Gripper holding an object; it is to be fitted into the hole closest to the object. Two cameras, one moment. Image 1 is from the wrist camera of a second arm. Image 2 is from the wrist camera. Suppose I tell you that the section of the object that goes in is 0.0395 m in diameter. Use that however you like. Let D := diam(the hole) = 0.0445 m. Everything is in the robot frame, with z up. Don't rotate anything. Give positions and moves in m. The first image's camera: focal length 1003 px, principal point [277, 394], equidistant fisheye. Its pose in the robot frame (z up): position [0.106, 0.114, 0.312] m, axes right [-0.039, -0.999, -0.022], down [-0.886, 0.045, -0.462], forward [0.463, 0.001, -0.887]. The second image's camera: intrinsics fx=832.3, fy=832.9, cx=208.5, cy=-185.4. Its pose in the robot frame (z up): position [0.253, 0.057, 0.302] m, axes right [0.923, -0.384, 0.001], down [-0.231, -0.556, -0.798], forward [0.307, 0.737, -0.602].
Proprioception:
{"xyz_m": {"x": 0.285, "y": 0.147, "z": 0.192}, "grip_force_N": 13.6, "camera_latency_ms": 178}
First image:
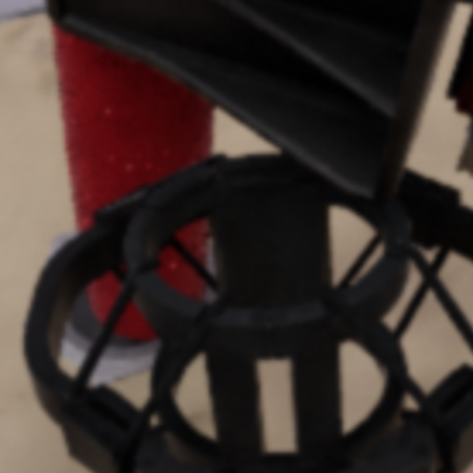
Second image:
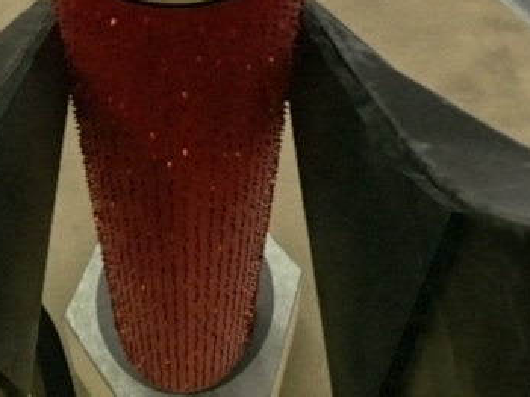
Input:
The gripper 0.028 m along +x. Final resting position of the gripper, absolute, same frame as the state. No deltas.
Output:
{"x": 0.313, "y": 0.147, "z": 0.192}
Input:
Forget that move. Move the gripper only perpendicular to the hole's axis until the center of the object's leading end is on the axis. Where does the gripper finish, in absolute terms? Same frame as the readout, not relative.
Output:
{"x": 0.288, "y": 0.154, "z": 0.192}
